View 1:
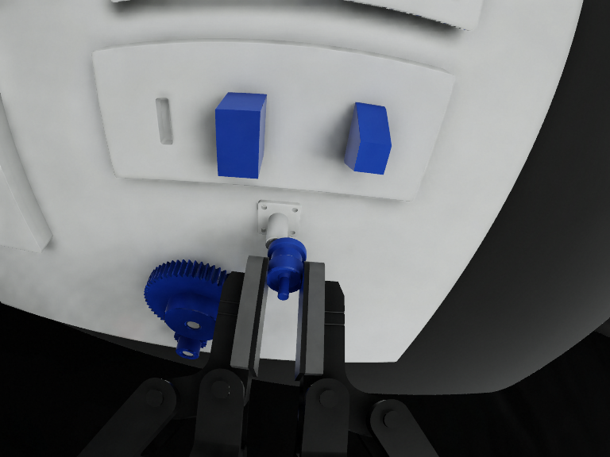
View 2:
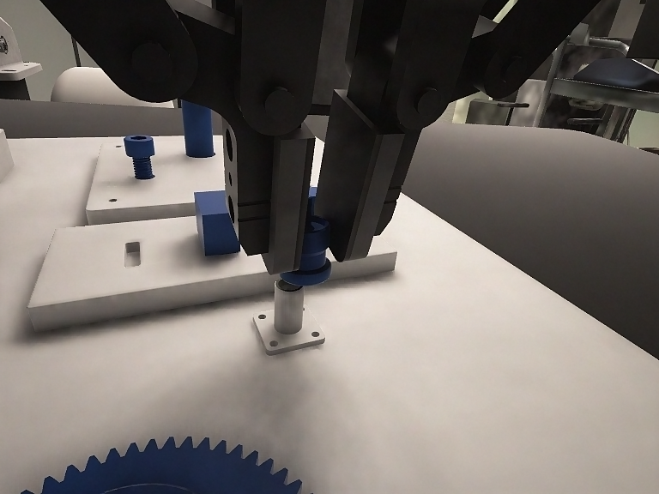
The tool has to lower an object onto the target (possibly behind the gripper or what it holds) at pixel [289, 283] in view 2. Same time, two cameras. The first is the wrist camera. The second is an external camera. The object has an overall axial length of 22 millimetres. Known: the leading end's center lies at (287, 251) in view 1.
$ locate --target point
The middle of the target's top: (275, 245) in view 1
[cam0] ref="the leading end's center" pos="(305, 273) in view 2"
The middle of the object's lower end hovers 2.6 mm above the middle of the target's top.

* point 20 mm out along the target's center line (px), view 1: (271, 287)
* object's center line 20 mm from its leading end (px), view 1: (283, 291)
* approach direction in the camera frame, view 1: [0.00, -0.67, 0.75]
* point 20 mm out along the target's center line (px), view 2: (291, 217)
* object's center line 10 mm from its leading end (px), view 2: (305, 240)
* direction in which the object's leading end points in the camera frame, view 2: [-0.02, 0.91, 0.41]
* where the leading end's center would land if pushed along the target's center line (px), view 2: (304, 281)
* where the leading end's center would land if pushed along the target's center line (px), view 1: (287, 246)

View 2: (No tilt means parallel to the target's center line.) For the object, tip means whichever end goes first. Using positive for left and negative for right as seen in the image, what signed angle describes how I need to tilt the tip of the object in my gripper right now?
3°

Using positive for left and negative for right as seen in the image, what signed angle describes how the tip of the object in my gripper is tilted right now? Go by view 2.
-3°

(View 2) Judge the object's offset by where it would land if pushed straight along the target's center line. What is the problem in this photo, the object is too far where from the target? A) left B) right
B

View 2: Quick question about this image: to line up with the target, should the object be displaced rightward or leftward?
It should be displaced leftward.

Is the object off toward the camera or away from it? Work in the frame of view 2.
away

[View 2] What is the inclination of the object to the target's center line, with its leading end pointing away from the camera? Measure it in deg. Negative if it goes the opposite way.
-4

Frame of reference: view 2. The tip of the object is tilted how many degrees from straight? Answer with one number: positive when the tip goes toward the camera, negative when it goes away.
+4°

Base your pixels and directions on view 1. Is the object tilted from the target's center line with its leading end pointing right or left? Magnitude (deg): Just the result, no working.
right, 1°
